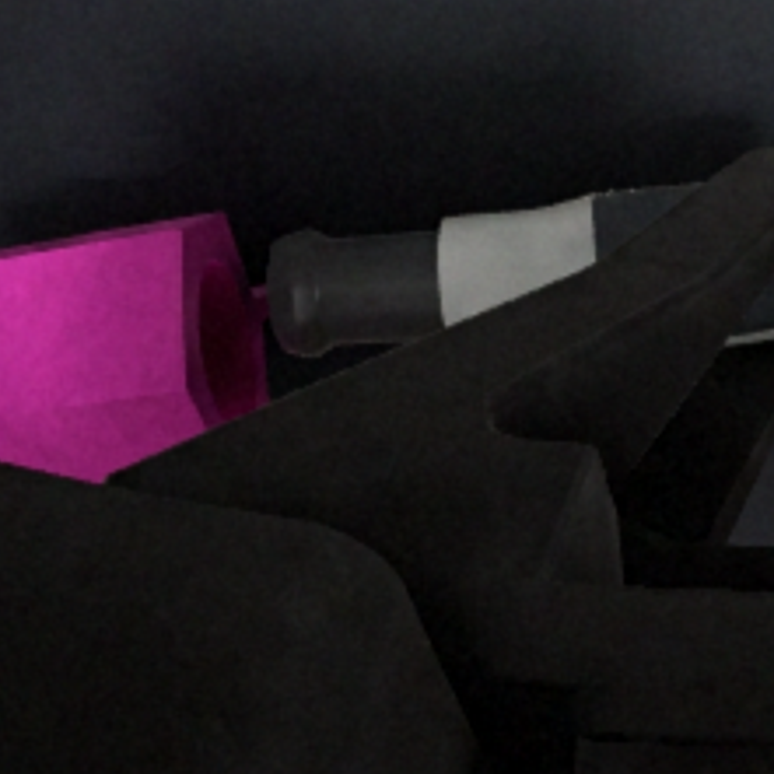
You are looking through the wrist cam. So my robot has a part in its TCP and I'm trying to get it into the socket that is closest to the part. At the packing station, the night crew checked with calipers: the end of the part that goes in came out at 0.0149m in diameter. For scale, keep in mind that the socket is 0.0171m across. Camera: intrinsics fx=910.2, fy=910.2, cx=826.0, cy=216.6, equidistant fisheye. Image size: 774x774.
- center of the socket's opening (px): (228, 347)
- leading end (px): (285, 294)
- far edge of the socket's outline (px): (252, 341)
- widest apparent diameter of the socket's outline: 176 px
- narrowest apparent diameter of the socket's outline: 52 px
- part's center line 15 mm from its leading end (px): (417, 285)
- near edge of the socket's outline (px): (201, 353)
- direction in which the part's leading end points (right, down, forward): [-0.96, 0.07, -0.26]
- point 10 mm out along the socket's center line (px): (320, 333)
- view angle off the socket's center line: 72 degrees
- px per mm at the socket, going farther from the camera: 3.0
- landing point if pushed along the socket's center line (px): (243, 300)
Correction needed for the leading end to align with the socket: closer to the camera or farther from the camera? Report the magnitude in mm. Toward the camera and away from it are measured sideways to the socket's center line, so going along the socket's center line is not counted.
8 mm closer
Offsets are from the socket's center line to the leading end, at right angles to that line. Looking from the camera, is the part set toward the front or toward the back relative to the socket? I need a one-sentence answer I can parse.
It is set toward the back.
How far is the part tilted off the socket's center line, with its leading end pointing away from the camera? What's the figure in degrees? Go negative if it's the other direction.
5
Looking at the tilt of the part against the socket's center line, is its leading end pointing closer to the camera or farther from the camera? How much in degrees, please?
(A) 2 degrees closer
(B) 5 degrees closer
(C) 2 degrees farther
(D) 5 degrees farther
D
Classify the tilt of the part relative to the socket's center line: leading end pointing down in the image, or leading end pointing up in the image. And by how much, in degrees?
5 degrees up
